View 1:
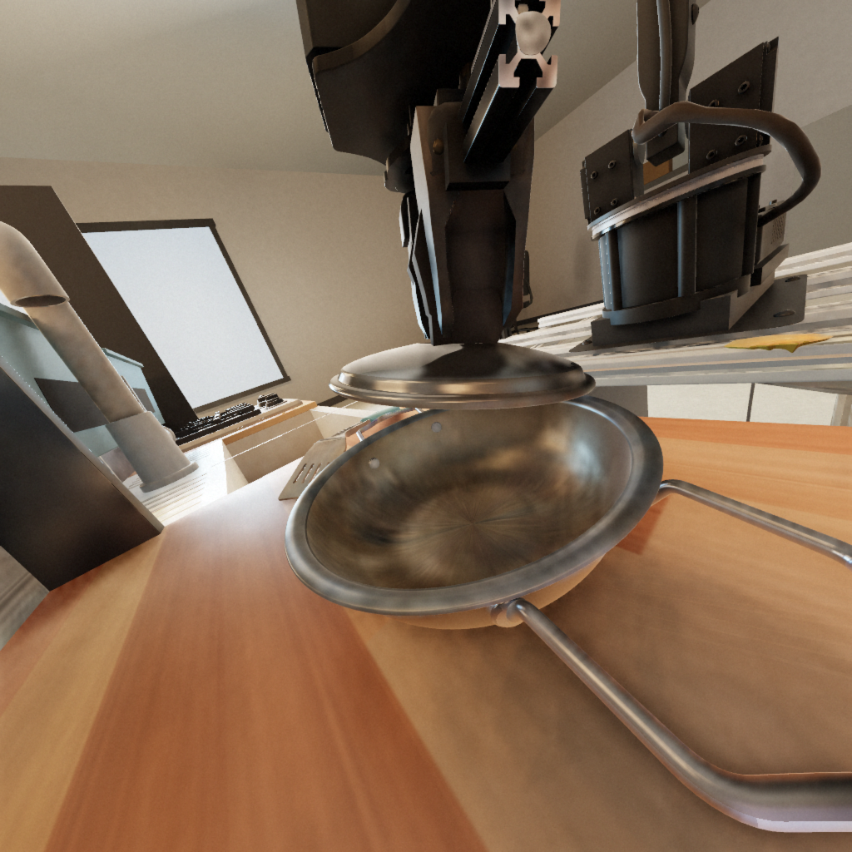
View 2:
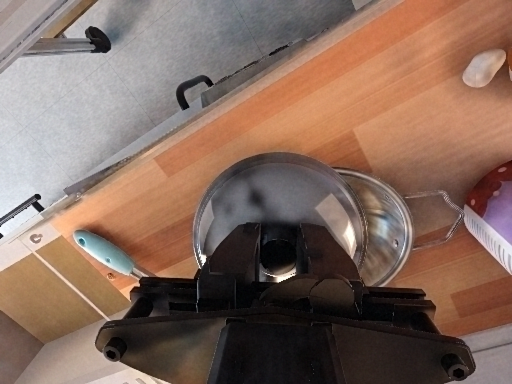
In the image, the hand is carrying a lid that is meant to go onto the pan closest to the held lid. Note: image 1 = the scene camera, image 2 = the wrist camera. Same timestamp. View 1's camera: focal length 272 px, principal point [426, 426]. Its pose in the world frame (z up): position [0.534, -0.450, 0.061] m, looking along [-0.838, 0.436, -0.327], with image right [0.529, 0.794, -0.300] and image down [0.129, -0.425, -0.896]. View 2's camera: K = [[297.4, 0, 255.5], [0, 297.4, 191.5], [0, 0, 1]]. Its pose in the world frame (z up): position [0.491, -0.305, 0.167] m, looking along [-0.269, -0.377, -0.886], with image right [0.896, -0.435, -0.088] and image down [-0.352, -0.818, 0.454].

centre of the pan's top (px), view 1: [449, 449]
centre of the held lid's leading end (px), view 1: [455, 379]
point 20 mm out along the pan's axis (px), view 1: [429, 386]
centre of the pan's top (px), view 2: [325, 245]
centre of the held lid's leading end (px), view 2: [278, 239]
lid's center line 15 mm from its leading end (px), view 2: [278, 249]
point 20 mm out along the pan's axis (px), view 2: [330, 269]
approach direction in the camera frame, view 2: [0.09, -0.45, 0.89]
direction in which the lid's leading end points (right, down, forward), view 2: [0.08, -0.19, 0.98]
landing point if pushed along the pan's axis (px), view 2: [279, 224]
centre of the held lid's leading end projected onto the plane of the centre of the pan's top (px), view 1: [464, 412]
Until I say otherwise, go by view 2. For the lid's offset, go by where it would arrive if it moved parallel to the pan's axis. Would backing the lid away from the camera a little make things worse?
No
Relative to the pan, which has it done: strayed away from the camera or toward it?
toward
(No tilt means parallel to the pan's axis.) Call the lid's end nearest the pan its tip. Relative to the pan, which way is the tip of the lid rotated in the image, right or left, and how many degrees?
Left, 3 degrees
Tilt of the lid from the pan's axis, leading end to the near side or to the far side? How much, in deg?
16° to the far side
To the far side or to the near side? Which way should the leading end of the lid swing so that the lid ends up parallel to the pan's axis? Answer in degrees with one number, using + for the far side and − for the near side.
-16
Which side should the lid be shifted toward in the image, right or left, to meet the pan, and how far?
Right, 25.1 mm
